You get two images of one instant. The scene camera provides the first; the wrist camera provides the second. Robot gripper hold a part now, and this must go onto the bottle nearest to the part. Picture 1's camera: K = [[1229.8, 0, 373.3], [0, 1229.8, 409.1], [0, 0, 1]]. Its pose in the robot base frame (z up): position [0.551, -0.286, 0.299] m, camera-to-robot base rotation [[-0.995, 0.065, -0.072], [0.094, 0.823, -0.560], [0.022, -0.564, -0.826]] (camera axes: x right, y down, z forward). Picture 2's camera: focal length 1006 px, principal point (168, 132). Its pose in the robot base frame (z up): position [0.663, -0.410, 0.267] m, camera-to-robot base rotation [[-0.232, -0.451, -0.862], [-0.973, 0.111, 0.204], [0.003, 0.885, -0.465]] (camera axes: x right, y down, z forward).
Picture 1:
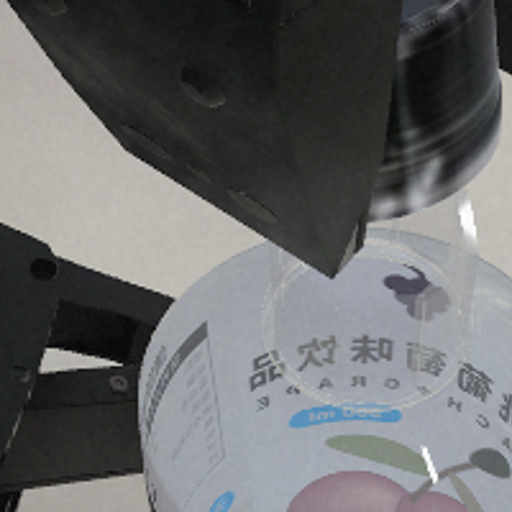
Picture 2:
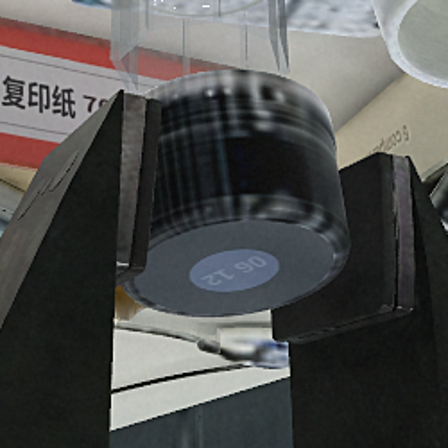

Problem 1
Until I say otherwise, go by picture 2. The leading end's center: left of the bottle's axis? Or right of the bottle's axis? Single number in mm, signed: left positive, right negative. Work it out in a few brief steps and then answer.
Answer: Leading end at (215, 139), bottle at (200, 67)
Gap along the axis ≈ 12.9 mm
Pushed straight on, it lands at (213, 60)
Its miss has a component of 13.3 px right
Scale that way ≈ 6.91 px/mm
Offset = 13.3 / 6.91 = 1.9 mm
Answer: -1.9

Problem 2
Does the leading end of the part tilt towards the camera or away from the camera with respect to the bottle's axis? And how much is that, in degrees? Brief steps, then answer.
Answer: If it were straight, the part would be seen about 63° from end-on
It's seen about 56° from end-on
Its rear end leans 63 - 56 = 7° towards the camera, so its leading end points away from the camera
Answer: 7° away

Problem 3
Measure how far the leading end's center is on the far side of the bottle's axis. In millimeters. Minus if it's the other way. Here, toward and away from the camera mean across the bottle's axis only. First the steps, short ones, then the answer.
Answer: Picture 2: leading end at (215, 139), bottle at (200, 67)
Picture 1: leading end at (358, 131), bottle at (371, 225)
Let g be the gap along the axis, d the offset away from picture 2's camera, and s the offset to the right in picture 2
s ≈ 1.9 mm
In picture 2 it looks 10.0 mm out along the axis: 0.85 g + 0.52 d = 10.0
In picture 1 it looks -1.8 mm across the axis (right is positive): 1.0 d + 0.07 s = -1.8
Solving: g = 12.9 mm, d = -1.9 mm
Answer: -1.9

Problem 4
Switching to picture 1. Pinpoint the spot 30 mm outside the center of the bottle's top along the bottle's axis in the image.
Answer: (377, 16)

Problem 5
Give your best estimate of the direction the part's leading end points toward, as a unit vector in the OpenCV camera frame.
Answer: [0.09, 0.64, 0.76]

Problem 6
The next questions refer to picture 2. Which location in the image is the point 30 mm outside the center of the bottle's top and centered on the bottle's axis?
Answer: (204, 261)

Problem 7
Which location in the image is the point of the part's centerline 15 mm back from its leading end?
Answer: (228, 234)

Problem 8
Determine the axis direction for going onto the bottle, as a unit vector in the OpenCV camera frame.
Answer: [0.00, -0.89, 0.46]

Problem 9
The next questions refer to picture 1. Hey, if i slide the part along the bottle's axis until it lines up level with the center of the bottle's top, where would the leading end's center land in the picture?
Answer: (357, 212)

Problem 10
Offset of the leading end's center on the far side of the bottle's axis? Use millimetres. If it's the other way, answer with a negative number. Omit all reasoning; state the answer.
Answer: 2.1

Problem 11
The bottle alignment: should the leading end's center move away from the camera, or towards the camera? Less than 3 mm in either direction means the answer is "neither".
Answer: neither
